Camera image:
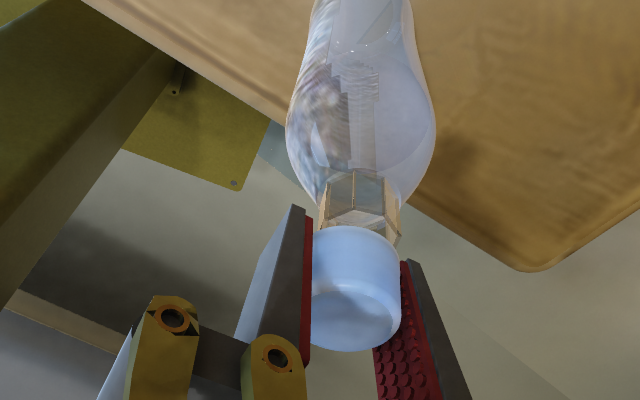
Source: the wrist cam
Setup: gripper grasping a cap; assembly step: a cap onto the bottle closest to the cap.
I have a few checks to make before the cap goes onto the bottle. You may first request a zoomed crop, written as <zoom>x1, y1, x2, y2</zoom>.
<zoom>220, 140, 440, 360</zoom>
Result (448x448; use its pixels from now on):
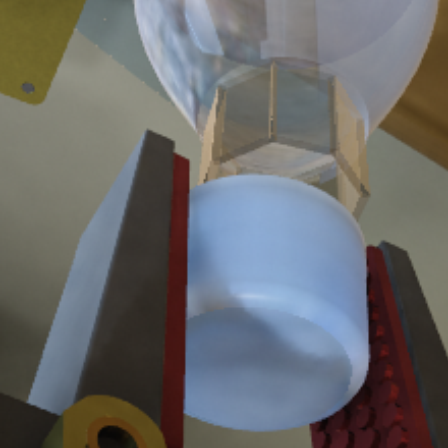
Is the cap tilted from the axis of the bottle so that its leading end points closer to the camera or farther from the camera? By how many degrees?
1° closer
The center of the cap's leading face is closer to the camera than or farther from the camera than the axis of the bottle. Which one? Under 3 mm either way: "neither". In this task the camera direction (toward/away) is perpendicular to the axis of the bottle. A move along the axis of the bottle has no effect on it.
Farther
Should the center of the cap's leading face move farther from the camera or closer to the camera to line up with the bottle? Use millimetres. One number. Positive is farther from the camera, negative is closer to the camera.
-4.0
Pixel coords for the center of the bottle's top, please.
[282, 202]
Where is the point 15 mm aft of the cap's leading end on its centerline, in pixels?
[254, 326]
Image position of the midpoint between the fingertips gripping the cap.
[245, 257]
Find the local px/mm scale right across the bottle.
6.6
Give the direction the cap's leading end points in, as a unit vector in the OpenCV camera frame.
[0.08, -0.63, 0.77]
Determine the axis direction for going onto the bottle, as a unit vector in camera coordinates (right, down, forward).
[0.08, -0.62, 0.78]
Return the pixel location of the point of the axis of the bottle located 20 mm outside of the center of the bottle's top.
[279, 302]
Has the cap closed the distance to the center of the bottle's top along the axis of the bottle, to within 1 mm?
No
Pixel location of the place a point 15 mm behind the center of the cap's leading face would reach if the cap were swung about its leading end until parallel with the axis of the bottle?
[254, 325]
